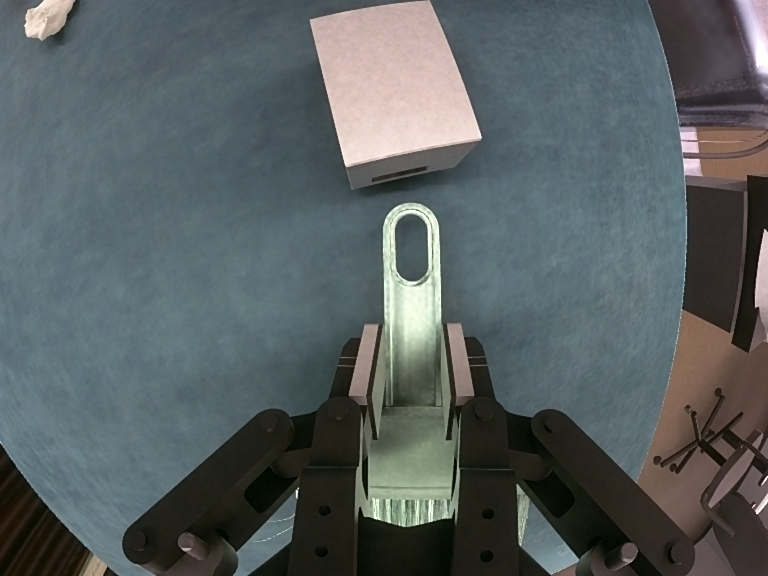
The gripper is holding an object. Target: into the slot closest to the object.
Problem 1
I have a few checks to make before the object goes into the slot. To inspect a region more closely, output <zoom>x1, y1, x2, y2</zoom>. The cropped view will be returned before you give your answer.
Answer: <zoom>240, 80, 530, 370</zoom>
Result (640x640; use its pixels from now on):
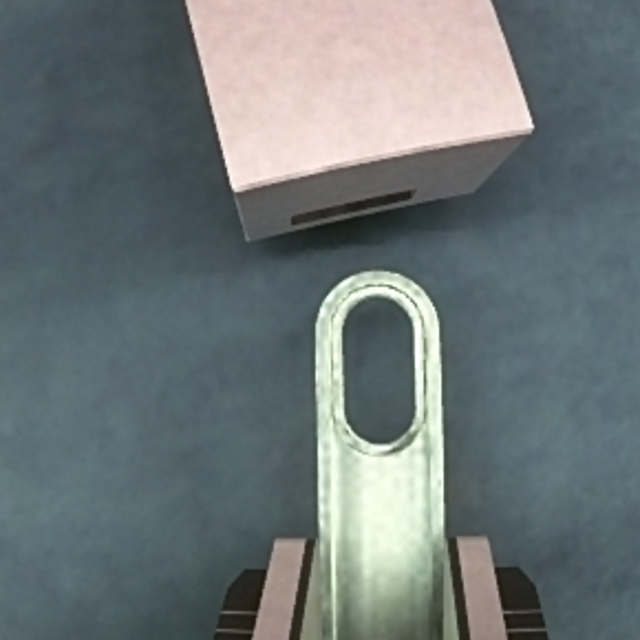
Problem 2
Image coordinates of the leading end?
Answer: (375, 272)
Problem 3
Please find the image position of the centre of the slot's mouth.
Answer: (353, 207)
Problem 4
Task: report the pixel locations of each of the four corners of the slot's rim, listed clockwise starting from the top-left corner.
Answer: (290, 216), (418, 188), (410, 199), (290, 226)
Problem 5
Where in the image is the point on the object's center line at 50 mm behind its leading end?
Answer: (381, 565)
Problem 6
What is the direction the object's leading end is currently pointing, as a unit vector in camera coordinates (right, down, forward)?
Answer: [-0.03, -0.99, -0.12]
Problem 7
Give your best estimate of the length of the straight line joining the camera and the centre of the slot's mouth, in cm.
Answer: 13.2 cm
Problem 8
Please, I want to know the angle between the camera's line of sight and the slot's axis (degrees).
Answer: 78 degrees
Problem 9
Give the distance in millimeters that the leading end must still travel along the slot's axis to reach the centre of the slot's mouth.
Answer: 12.6 mm
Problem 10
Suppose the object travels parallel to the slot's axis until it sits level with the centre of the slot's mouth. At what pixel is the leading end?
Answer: (357, 201)
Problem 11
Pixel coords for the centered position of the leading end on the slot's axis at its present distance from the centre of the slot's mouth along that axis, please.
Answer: (371, 276)
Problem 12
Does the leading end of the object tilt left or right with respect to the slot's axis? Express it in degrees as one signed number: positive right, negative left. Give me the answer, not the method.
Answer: 13
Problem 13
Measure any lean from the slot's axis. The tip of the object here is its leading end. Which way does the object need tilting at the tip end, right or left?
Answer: Left
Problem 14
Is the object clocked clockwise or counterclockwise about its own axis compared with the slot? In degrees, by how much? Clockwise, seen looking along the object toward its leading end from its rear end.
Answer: counterclockwise, 8 degrees
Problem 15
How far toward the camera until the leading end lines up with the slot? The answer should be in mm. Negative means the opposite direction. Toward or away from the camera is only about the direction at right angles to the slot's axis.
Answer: -3.4
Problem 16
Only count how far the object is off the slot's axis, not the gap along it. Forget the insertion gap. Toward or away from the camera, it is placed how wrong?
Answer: Too much toward the camera
